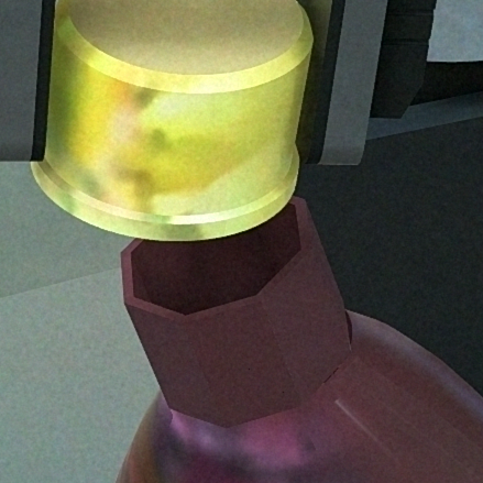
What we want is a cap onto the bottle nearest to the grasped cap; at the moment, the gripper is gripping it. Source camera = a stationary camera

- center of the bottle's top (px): (214, 250)
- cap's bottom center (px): (163, 168)
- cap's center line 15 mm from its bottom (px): (175, 67)
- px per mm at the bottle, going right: 7.6
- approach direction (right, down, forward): [0.31, 0.73, 0.61]
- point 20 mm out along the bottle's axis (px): (168, 134)
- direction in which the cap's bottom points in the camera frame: [-0.09, 0.80, 0.59]
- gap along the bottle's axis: 24.5 mm
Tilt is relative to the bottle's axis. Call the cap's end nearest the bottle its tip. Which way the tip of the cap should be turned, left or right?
It should be turned to the right.
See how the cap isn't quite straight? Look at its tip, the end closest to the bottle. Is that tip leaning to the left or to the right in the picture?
Left
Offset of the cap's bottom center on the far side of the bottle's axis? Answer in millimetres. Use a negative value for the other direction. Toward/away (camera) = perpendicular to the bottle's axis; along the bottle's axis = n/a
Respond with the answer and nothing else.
-12.7
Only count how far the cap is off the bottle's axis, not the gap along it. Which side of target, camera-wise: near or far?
Near.
